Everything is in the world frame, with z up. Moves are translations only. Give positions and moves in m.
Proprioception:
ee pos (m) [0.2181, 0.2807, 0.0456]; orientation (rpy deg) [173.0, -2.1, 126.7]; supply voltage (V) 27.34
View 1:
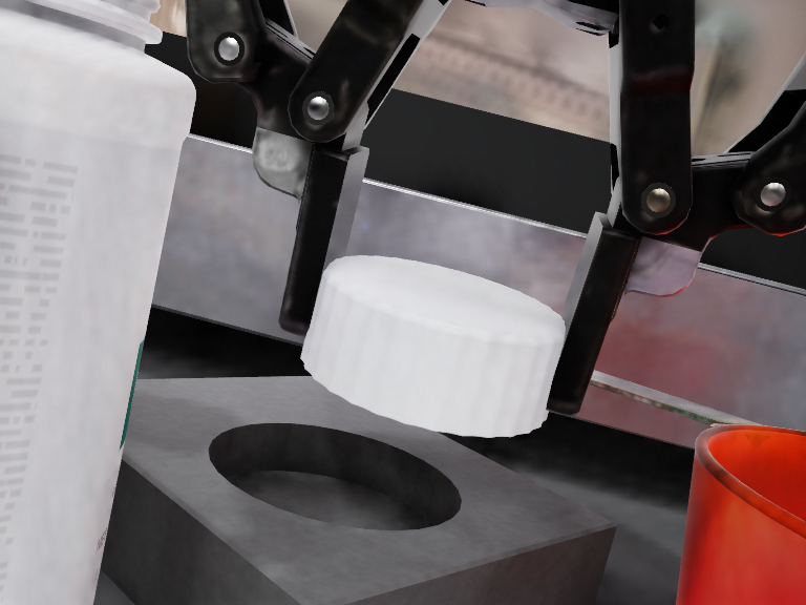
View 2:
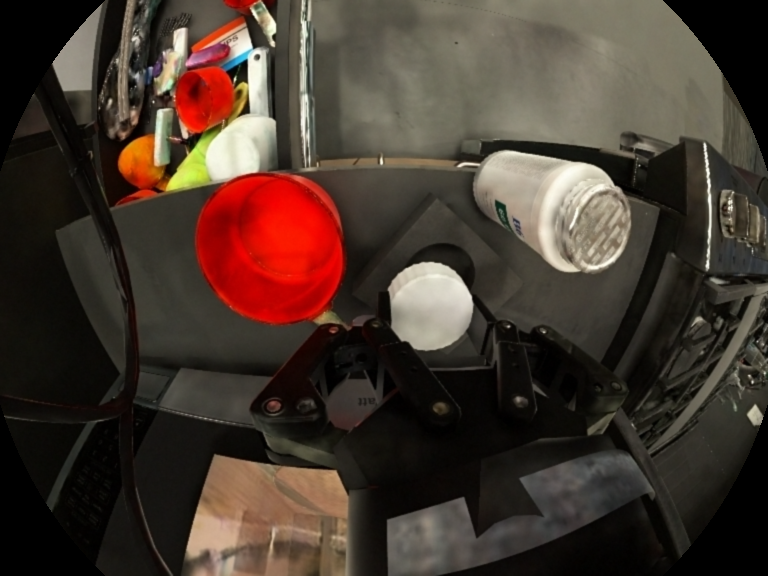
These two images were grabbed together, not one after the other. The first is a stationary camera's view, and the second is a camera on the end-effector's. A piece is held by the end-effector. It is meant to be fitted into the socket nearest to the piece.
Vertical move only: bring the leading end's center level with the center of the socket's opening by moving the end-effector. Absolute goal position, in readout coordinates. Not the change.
[0.2181, 0.2807, 0.0239]
